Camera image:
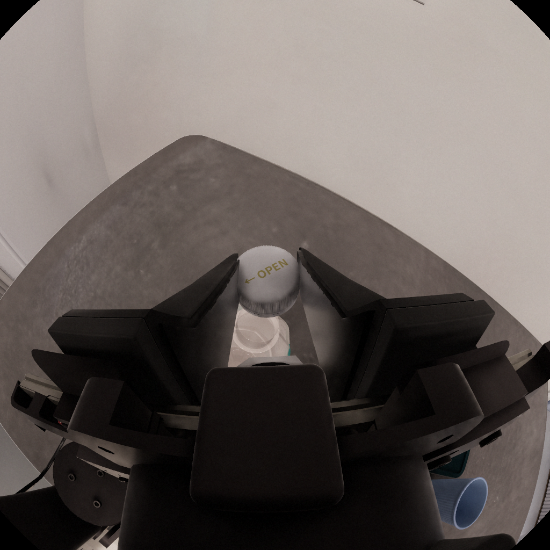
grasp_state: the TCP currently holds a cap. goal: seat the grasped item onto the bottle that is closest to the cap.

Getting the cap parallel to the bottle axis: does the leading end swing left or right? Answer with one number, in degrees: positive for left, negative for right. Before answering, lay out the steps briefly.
Leading end at [267, 288]
10 mm back along its center line: [266, 277]
If it were straight, that would be at [271, 278]
The difference has a component of 5.0 px left
At about 2.27 px/mm, that's 5.0 / 2.27 = 2.2 mm
Its upper end leans asin(2.2 / 10) = 13° that way, so its leading end points right
Final answer: 13
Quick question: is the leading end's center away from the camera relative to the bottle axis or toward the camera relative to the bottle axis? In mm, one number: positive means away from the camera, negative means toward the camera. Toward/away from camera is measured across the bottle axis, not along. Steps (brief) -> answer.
Leading end at [267, 288], bottle at [258, 321]
Gap along the axis ≈ 31.4 mm
Pushed straight on, it lands at [257, 312]
Its miss has a component of 8.0 px away from the camera
Scale that way ≈ 1.59 px/mm
Offset = 8.0 / 1.59 = 5.0 mm
Final answer: 5.0
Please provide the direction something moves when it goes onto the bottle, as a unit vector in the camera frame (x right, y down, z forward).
[-0.20, 0.50, 0.84]
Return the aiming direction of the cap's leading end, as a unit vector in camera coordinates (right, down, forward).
[0.02, 0.54, 0.84]
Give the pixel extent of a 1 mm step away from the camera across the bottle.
1.6
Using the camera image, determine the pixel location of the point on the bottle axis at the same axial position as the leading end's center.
[268, 299]
